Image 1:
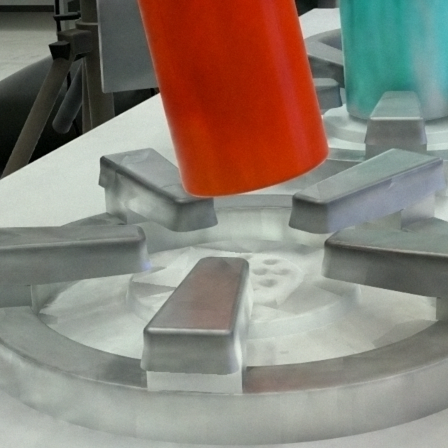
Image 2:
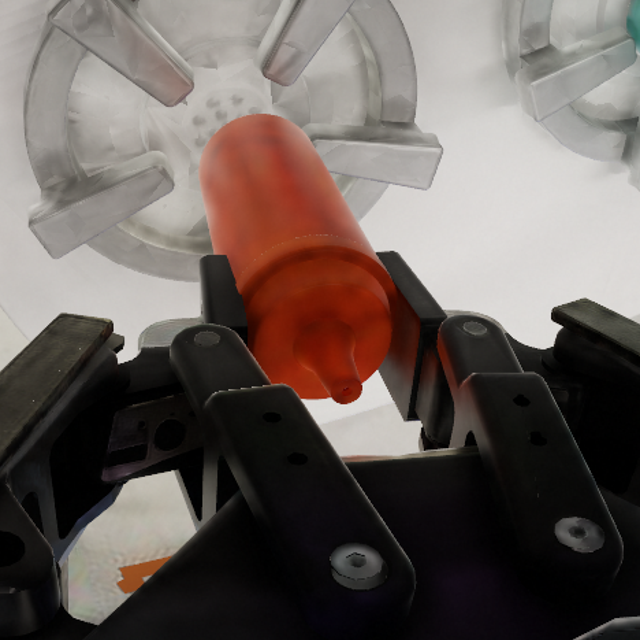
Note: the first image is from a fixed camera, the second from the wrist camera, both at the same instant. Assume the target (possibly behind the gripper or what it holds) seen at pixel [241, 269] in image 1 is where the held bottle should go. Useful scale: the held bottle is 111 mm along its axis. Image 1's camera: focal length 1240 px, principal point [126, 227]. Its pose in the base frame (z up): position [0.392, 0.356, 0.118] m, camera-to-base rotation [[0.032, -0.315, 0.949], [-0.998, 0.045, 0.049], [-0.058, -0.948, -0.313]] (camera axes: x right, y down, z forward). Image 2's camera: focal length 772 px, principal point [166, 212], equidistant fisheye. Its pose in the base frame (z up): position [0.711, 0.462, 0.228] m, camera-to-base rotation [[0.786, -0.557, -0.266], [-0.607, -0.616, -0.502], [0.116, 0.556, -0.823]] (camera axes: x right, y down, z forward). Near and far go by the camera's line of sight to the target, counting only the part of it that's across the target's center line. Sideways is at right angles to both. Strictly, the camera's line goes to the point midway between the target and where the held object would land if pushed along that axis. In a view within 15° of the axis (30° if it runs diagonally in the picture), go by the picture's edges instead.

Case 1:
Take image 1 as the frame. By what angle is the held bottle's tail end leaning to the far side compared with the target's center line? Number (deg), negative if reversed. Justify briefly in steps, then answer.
If it were straight, the held bottle would be seen about 74° from end-on
It's seen about 77° from end-on
Its tail end leans 77 - 74 = 3° to the far side, so its leading end points to the near side
=> 3
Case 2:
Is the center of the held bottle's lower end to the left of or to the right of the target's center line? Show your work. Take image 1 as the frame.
Leading end at [256, 173], target at [241, 269]
Gap along the axis ≈ 23.7 mm
Pushed straight on, it lands at [259, 266]
Its miss has a component of 18.1 px right
Scale that way ≈ 4.11 px/mm
Offset = 18.1 / 4.11 = 4.4 mm
=> Right
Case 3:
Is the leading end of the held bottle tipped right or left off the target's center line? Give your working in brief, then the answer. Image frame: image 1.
Leading end at [256, 173]
30 mm back along its center line: [225, 52]
If it were straight, that would be at [253, 48]
The difference has a component of 28.2 px left
At about 4.32 px/mm, that's 28.2 / 4.32 = 6.5 mm
Its tail end leans asin(6.5 / 30) = 13° that way, so its leading end points right
=> Right
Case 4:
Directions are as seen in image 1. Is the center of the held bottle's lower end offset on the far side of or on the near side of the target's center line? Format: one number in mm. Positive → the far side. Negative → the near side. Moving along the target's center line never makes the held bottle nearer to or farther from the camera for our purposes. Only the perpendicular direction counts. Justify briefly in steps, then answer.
Image 1: leading end at [256, 173], target at [241, 269]
Image 2: leading end at [258, 170], target at [229, 126]
Let g be the gap along the axis, d the offset away from image 1's camera, and s the offset to the right in image 1
s ≈ 4.4 mm
In image 1 it looks 23.0 mm out along the axis: 0.94 g + 0.35 d = 23.0
In image 2 it looks 3.0 mm across the axis (right is positive): 0.97 d + 0.23 s = 3.0
Solving: g = 23.7 mm, d = 2.0 mm
=> 2.0
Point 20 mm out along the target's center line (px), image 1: [238, 191]
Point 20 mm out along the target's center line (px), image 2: [242, 157]
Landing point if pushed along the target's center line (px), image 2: [242, 132]
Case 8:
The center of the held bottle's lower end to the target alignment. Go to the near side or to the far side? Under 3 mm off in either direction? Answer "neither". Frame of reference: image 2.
Near side
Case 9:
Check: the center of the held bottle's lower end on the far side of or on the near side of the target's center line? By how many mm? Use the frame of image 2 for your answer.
3.9 mm to the far side
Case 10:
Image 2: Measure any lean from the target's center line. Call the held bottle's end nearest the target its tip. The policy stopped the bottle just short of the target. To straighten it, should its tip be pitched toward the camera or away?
Its tip should be pitched toward the camera.
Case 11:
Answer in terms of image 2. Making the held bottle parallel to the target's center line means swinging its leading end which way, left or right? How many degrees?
0°
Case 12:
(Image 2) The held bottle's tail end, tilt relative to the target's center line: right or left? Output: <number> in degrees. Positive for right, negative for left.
0
